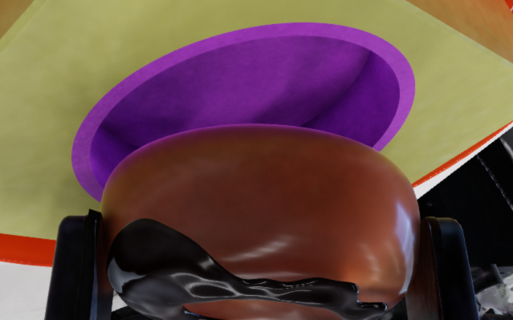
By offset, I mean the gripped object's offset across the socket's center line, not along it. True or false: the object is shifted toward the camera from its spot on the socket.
False
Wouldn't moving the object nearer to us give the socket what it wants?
Yes
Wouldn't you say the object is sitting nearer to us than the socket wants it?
No
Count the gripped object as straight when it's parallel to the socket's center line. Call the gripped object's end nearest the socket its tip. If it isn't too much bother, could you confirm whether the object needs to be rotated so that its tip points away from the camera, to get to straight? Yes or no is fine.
Yes
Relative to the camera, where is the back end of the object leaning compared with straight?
Away from the camera
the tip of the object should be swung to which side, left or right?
left
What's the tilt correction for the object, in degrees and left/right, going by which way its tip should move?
16° left
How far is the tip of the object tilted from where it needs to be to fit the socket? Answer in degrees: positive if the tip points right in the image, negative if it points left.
+16°
